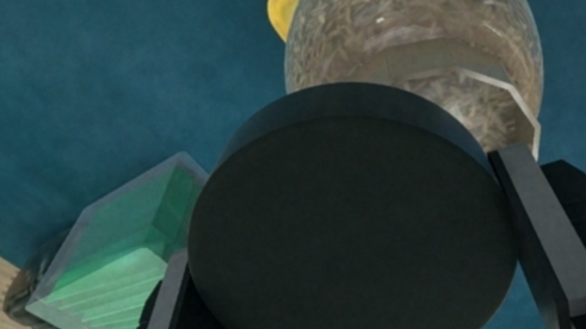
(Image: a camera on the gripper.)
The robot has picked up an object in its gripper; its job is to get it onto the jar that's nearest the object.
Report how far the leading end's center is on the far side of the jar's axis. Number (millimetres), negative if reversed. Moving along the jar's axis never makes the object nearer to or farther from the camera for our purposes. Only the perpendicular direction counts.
-6.9
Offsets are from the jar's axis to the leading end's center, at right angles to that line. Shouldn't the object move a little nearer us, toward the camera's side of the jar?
No
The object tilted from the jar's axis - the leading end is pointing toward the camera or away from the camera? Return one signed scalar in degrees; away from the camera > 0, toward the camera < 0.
9
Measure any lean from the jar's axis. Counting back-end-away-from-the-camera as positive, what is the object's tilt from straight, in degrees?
-9 degrees
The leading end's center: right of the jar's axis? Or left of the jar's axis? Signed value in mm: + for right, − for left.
-20.4
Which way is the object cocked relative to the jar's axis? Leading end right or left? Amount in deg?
1° right
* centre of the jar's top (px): (430, 167)
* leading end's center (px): (351, 216)
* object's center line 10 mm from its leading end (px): (351, 243)
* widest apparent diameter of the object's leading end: 283 px
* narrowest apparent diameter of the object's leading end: 235 px
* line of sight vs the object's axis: 35°
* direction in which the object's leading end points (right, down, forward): [0.03, -0.56, 0.83]
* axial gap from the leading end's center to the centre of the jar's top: 21.8 mm
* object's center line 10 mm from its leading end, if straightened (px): (353, 248)
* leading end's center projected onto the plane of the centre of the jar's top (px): (349, 158)
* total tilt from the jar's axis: 9°
